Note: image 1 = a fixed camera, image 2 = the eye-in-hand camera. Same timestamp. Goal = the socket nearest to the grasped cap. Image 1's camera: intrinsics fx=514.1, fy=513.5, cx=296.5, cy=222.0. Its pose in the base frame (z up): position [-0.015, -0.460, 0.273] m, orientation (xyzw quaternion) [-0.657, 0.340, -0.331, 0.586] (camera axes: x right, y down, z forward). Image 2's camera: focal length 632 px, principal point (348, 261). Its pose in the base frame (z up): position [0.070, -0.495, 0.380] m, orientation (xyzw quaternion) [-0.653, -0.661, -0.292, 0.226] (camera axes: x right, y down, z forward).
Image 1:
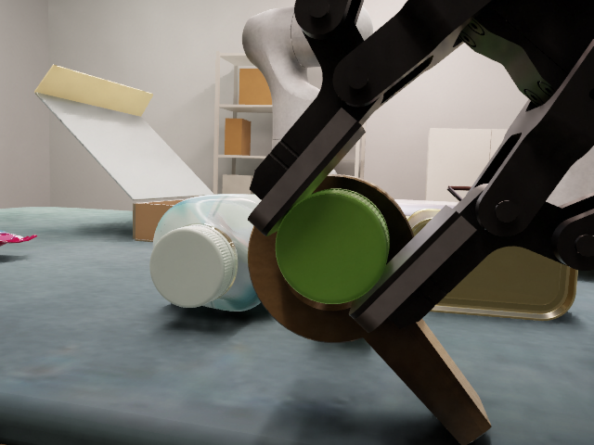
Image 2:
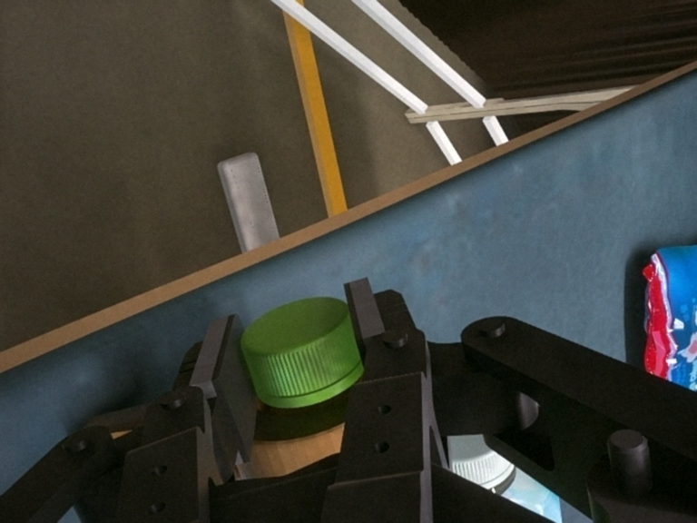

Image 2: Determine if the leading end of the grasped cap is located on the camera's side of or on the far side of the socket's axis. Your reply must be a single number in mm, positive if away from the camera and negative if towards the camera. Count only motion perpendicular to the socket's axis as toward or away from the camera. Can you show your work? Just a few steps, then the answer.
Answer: Leading end at (311, 373), socket at (307, 381)
Gap along the axis ≈ 5.6 mm
Pushed straight in, it lands at (317, 391)
Its miss has a component of 12.6 px towards the camera
Scale that way ≈ 1.86 px/mm
Offset = 12.6 / 1.86 = 6.8 mm
=> -6.8

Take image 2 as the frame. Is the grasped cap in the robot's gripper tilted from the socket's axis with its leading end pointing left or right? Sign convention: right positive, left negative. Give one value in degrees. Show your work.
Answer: Leading end at (311, 373)
10 mm back along its center line: (301, 341)
If it were straight, that would be at (301, 341)
The difference has a component of 0.4 px left
At about 3.88 px/mm, that's 0.4 / 3.88 = 0.1 mm
Its back end leans asin(0.1 / 10) = 1° that way, so its leading end points right
=> 1
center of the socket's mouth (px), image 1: (330, 260)
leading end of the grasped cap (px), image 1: (336, 241)
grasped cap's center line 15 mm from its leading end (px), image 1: (330, 248)
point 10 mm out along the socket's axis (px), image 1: (326, 265)
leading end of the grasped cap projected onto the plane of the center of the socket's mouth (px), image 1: (338, 238)
